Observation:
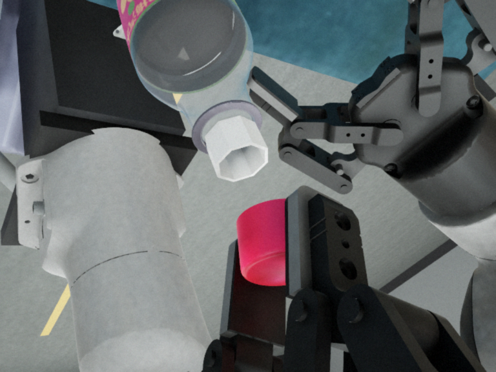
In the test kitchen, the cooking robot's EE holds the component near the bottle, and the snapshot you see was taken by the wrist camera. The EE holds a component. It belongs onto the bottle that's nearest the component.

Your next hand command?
Swing the component's rear end 14° right, pivoting on its leading end. Move the component 3.4 mm left and 9.0 mm away from the camera. Then slide it straight on.
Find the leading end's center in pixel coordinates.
[277, 220]
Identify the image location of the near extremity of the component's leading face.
[269, 200]
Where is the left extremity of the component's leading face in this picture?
[237, 229]
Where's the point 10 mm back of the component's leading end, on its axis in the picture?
[281, 246]
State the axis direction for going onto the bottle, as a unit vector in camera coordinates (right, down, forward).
[-0.33, -0.77, 0.54]
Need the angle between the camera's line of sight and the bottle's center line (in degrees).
54
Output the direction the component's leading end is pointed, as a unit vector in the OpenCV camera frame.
[-0.10, -0.83, 0.55]
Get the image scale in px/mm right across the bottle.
2.4
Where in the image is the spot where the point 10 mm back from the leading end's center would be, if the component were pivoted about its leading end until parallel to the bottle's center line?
[288, 244]
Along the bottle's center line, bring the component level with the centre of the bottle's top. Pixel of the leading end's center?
[244, 147]
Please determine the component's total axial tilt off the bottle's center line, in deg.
14
